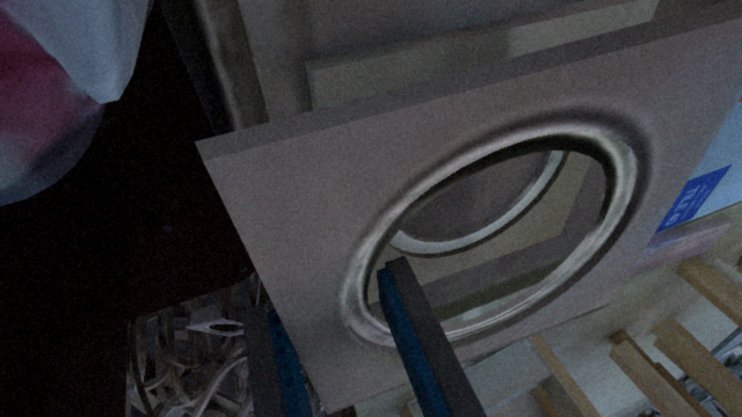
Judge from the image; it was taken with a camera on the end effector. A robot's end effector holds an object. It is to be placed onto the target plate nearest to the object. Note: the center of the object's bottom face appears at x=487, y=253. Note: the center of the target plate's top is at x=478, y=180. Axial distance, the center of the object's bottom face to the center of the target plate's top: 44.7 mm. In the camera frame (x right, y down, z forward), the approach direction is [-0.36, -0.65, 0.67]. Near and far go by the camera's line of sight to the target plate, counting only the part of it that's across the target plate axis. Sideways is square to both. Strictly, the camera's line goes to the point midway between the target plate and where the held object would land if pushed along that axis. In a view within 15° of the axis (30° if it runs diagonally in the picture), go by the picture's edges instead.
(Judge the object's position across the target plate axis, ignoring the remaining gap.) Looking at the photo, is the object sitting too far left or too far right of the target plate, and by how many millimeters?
Too far left, 13 mm

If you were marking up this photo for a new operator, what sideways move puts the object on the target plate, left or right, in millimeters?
Right, 13 mm

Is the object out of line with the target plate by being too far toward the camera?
Yes

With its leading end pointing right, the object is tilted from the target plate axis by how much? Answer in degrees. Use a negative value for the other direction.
2

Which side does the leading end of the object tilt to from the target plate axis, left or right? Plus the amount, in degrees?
right, 2°

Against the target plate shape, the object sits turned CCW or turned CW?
CCW

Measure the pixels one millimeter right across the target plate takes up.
2.5

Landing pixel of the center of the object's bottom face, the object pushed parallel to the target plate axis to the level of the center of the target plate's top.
x=421, y=166
